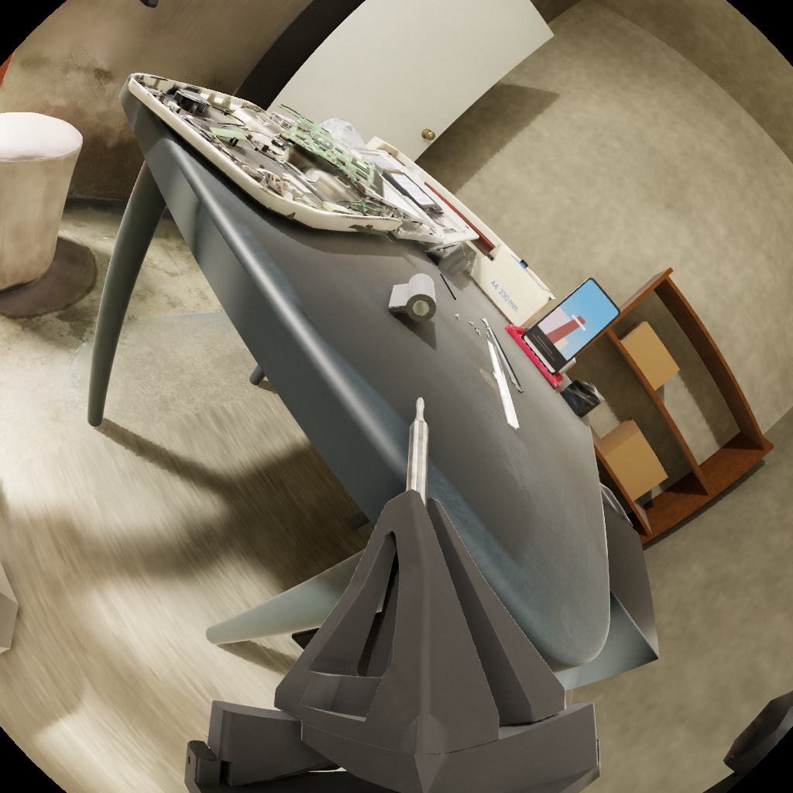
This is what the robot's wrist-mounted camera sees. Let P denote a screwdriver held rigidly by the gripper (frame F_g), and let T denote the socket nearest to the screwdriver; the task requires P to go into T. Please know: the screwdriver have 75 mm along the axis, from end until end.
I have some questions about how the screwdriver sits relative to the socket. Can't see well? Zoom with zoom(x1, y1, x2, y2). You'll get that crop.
zoom(300, 250, 520, 470)
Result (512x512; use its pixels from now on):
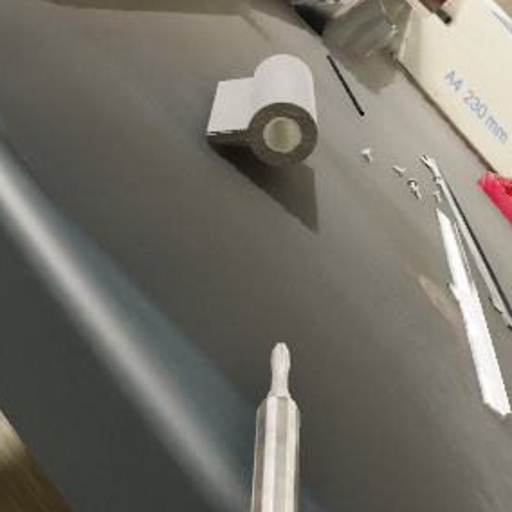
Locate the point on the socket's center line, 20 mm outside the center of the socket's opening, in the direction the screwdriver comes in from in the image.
(282, 163)
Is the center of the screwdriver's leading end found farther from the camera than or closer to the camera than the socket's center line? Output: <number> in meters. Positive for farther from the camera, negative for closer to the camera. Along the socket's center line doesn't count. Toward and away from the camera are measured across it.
+0.0064
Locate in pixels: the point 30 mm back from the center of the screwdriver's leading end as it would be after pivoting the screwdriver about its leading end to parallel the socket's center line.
(278, 460)
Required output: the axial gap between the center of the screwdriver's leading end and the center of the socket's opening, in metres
0.0872 m
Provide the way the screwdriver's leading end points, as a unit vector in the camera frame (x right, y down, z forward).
[0.07, -0.74, 0.67]
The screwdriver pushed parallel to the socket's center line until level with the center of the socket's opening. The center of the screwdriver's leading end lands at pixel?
(283, 157)
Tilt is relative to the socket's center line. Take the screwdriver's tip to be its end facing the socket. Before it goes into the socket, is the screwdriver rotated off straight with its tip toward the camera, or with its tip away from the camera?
It's rotated with its tip toward the camera.
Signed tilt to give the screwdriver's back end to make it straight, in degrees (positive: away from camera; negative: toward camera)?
-12°
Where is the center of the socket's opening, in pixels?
(282, 134)
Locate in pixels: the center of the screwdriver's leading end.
(280, 344)
